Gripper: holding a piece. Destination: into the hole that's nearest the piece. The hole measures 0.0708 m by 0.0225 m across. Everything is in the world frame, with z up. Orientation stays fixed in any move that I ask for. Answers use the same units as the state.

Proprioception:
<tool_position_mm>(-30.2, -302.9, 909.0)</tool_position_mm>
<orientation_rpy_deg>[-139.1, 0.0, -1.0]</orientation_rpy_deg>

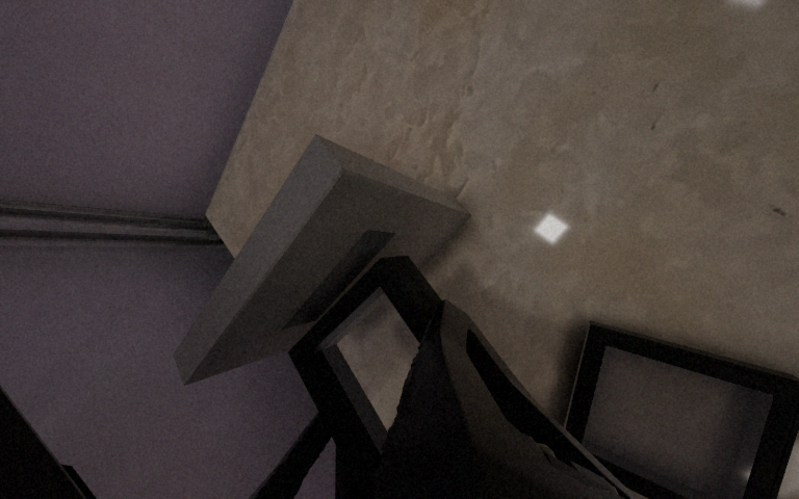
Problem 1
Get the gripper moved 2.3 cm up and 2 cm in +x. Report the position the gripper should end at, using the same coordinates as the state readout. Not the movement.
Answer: (-10.2, -302.9, 932.0)
